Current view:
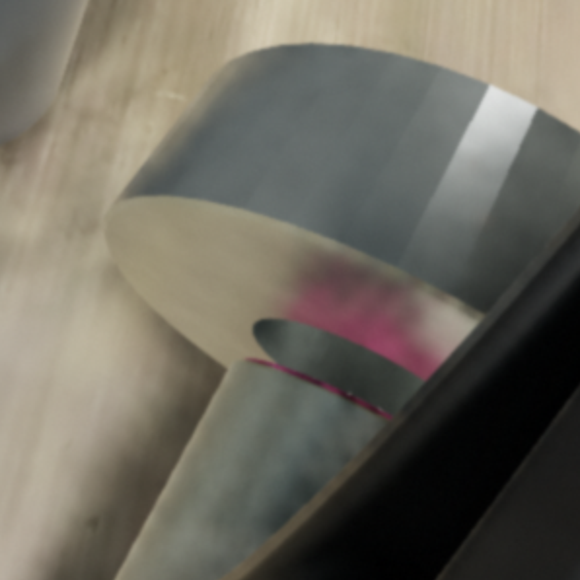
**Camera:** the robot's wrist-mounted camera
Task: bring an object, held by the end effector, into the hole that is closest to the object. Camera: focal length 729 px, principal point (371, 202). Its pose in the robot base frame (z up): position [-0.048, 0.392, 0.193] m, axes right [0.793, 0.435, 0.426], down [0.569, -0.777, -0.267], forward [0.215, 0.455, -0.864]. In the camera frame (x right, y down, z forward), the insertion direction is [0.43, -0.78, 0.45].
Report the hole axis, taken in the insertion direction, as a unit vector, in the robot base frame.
[0.00, 1.00, 0.00]
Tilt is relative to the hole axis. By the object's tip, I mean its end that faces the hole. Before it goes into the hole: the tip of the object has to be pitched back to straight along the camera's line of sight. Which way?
Away from the lens
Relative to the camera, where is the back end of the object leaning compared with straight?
Away from the camera
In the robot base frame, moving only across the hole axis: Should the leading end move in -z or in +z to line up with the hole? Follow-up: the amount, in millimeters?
0 mm
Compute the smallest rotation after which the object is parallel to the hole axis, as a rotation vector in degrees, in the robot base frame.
[-4, 0, -3]
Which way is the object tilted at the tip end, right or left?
Left
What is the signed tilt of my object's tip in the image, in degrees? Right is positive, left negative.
-2°
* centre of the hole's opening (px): (363, 388)
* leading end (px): (348, 413)
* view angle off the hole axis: 76°
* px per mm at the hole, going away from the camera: 1.5
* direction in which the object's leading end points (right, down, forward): [0.42, -0.82, 0.38]
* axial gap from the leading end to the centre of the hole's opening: 5 mm
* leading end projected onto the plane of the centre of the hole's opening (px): (362, 387)
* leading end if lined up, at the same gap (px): (350, 414)
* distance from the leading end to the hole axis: 0 mm
